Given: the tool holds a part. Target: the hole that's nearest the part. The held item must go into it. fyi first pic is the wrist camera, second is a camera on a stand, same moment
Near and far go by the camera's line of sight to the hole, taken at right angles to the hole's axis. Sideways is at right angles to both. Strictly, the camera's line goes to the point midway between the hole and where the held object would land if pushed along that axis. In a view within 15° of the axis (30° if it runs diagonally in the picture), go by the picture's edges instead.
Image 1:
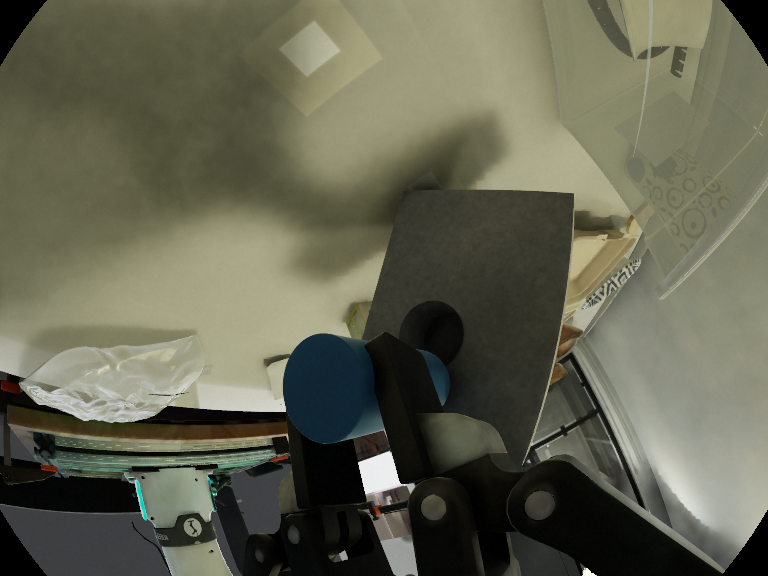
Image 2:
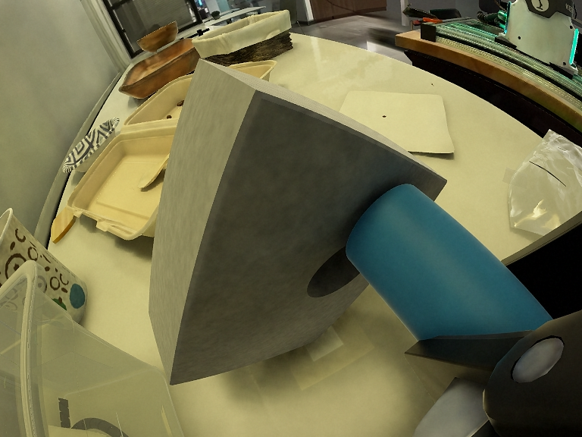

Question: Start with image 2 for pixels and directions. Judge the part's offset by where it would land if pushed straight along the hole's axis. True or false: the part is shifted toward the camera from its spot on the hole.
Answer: True

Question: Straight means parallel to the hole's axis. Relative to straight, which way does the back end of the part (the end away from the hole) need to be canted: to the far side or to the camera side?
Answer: Far side

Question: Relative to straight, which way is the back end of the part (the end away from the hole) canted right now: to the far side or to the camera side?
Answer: Camera side

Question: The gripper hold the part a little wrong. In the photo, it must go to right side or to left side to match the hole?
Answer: Left side
